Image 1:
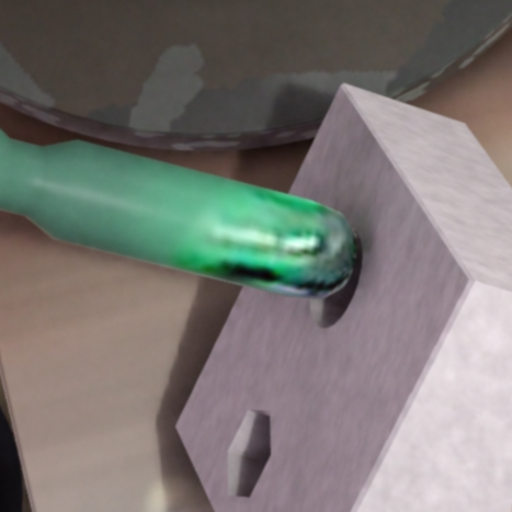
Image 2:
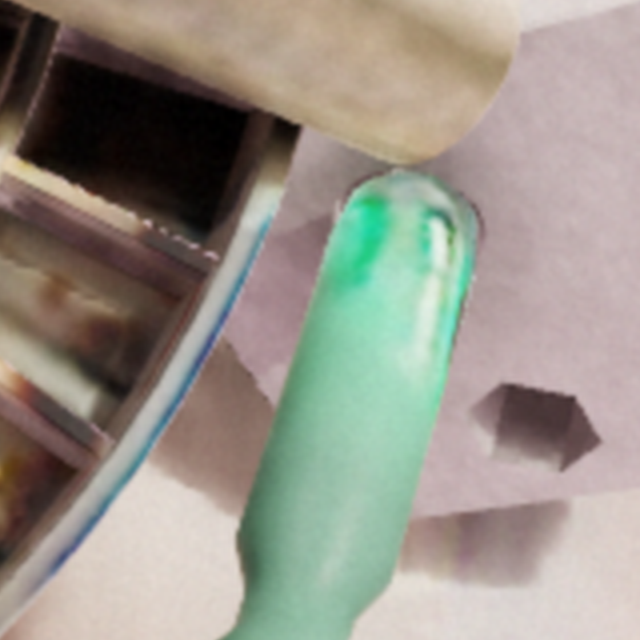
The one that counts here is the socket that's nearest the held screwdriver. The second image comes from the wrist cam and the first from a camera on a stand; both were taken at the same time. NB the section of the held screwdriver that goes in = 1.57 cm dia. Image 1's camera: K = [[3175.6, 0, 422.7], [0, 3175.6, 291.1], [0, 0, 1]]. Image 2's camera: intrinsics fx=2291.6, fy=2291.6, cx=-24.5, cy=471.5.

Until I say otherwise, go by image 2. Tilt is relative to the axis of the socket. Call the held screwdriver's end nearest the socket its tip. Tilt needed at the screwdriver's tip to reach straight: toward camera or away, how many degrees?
Away, 5°

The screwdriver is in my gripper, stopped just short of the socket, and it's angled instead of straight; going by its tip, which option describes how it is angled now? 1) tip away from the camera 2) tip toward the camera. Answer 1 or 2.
2

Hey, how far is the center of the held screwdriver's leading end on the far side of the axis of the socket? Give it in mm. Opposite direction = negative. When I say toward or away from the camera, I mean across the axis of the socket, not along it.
-6.1

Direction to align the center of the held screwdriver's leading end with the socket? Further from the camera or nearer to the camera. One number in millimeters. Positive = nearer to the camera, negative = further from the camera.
-6.1

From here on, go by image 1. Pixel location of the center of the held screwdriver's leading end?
[343, 259]

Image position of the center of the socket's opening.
[335, 277]

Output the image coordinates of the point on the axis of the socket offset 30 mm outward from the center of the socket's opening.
[170, 227]

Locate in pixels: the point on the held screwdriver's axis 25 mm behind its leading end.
[199, 223]

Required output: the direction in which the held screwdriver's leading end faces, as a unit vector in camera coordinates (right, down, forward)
[0.89, 0.22, 0.39]

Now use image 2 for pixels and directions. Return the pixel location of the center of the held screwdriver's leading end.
[417, 202]

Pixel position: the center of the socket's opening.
[409, 227]

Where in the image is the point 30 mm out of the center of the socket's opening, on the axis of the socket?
[349, 427]

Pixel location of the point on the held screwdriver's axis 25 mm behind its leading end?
[365, 382]

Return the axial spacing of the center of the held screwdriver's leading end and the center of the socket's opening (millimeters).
2.1

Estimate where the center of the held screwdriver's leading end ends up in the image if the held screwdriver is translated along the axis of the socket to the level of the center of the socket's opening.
[421, 189]

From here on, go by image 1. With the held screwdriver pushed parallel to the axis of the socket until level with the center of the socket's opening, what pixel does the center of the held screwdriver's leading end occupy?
[355, 263]
